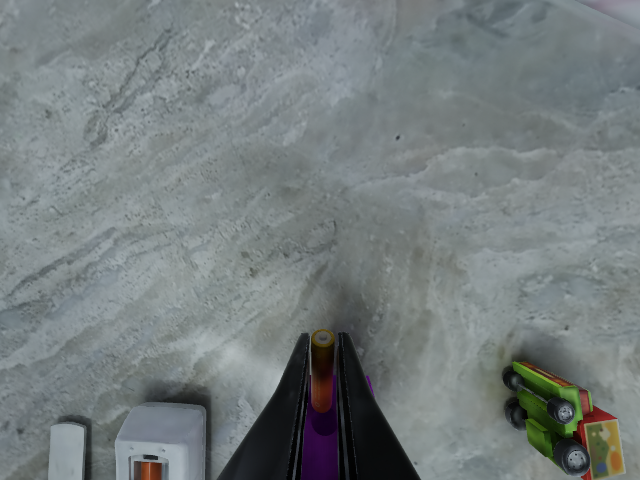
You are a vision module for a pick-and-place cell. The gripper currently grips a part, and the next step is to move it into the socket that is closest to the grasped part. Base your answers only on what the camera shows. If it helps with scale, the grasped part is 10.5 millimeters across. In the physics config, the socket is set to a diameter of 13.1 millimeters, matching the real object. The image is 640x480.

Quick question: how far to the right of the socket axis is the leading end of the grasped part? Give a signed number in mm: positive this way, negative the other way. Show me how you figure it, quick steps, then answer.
Leading end at [321, 402], socket at [324, 420]
Gap along the axis ≈ 2.3 mm
Pushed straight in, it lands at [321, 406]
Its miss has a component of 3.6 px to the left
Scale that way ≈ 2.02 px/mm
Offset = 3.6 / 2.02 = 1.8 mm
=> -1.8

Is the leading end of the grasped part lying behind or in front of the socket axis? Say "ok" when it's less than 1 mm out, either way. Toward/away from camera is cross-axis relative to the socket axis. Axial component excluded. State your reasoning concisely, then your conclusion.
Leading end at [321, 402], socket at [324, 420]
Gap along the axis ≈ 2.3 mm
Pushed straight in, it lands at [321, 406]
Its miss has a component of 13.9 px away from the viewer
Scale that way ≈ 2.12 px/mm
Offset = 13.9 / 2.12 = 6.6 mm
=> Behind

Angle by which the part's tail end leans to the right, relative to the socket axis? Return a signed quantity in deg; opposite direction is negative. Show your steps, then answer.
Leading end at [321, 402]
30 mm back along its center line: [322, 359]
If it were straight, that would be at [323, 352]
The difference has a component of 0.3 px to the left
At about 2.14 px/mm, that's 0.3 / 2.14 = 0.1 mm
Its tail end leans asin(0.1 / 30) = 0° that way
=> 0

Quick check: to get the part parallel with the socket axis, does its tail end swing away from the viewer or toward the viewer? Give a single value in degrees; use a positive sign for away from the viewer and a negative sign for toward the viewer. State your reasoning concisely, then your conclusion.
Leading end at [321, 402]
30 mm back along its center line: [322, 359]
If it were straight, that would be at [323, 352]
The difference has a component of 5.8 px toward the viewer
At about 1.68 px/mm, that's 5.8 / 1.68 = 3.5 mm
Its tail end leans asin(3.5 / 30) = 7° that way, so its leading end points away from the viewer
=> 7
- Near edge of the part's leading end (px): [321, 414]
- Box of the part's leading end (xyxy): [311, 391, 331, 414]
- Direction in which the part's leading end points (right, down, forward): [-0.01, 0.94, 0.35]
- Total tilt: 7 degrees
